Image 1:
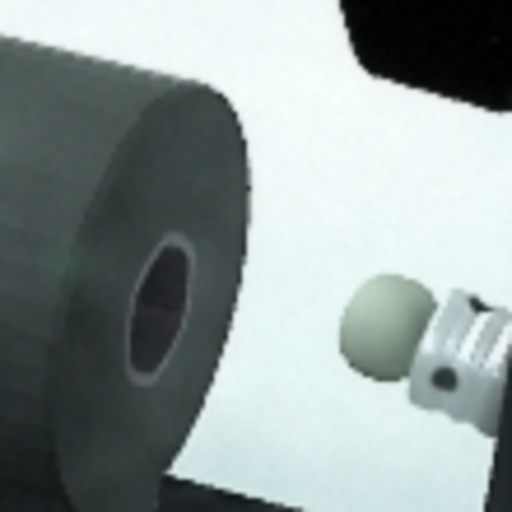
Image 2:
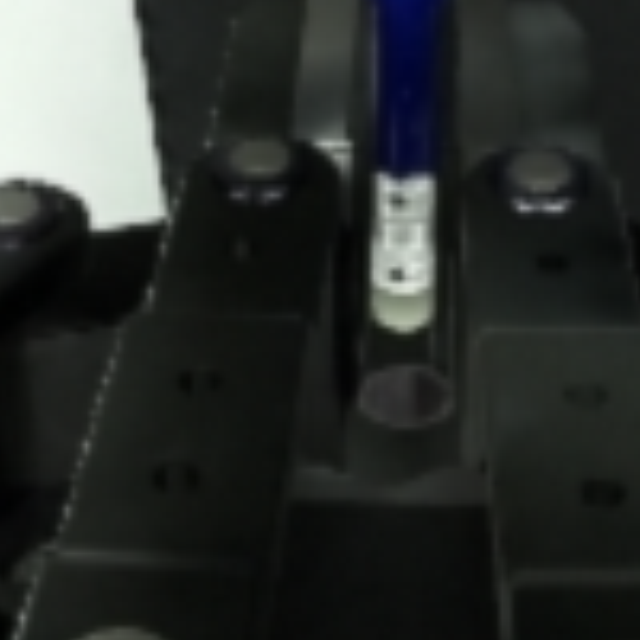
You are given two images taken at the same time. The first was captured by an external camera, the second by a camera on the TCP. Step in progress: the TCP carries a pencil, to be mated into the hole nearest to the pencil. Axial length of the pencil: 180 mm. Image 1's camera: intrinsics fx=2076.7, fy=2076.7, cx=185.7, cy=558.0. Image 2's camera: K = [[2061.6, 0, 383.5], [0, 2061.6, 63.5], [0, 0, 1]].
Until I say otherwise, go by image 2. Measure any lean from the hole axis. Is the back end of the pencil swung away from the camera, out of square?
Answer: Yes
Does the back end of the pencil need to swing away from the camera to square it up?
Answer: No
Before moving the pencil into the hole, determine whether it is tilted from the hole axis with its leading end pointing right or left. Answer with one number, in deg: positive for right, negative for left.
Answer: -1
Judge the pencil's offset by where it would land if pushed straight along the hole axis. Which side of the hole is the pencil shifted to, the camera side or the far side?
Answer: The camera side, 3.3 mm.
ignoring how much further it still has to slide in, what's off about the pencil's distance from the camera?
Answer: it's too close
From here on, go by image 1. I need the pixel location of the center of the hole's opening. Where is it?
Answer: [159, 310]
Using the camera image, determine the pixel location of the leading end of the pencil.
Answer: [344, 310]
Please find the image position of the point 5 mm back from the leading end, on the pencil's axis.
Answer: [423, 342]
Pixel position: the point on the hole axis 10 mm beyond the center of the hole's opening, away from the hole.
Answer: [313, 352]
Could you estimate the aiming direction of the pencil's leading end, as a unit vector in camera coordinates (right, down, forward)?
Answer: [-0.88, -0.39, 0.25]
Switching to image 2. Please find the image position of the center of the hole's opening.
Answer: [406, 396]
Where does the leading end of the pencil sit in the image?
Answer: [403, 324]
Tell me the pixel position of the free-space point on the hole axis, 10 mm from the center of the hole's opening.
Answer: [405, 316]
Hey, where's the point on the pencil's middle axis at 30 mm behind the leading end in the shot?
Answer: [407, 36]
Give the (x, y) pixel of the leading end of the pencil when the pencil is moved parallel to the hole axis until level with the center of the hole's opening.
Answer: [404, 417]
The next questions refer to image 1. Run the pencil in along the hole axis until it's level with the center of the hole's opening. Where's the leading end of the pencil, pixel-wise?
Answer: [161, 261]
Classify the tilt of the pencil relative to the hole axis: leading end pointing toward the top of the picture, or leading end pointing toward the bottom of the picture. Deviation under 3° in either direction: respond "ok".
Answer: up
